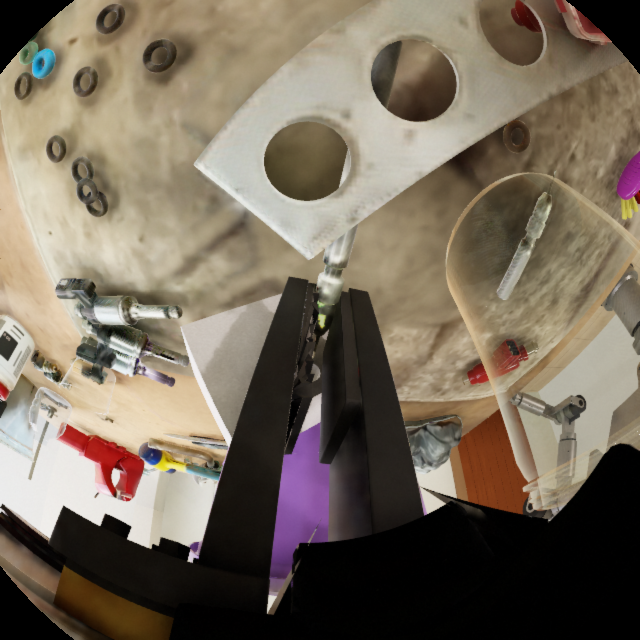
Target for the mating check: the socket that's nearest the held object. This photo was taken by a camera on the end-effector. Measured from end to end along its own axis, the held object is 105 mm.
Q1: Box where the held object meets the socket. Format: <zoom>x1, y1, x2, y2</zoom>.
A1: <zoom>240, 280, 370, 410</zoom>
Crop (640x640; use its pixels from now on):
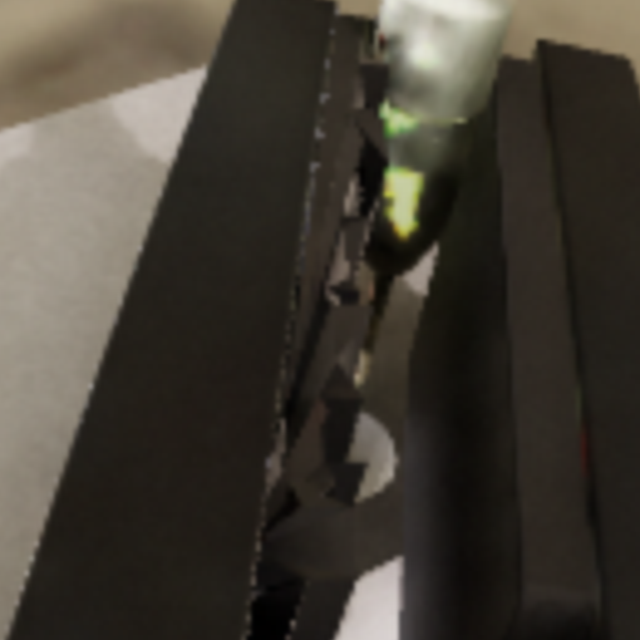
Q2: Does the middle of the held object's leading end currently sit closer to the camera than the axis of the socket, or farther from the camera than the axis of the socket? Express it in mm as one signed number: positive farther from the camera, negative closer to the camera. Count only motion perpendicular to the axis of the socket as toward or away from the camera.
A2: 4.6
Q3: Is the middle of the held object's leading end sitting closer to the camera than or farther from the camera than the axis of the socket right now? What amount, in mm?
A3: 4.6 mm farther
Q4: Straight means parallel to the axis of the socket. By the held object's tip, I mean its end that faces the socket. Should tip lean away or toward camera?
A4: away
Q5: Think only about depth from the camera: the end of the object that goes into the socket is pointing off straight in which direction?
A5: Toward the camera
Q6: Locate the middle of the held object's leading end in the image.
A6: (357, 386)
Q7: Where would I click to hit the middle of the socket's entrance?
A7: (341, 452)
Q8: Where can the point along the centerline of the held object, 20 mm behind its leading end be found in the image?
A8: (412, 161)
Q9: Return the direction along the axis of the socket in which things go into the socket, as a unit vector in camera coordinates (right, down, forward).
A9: [-0.19, 0.68, 0.71]
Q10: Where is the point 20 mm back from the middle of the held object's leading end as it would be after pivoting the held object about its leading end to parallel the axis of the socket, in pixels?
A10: (411, 203)
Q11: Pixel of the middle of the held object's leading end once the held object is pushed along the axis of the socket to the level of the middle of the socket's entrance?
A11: (352, 403)
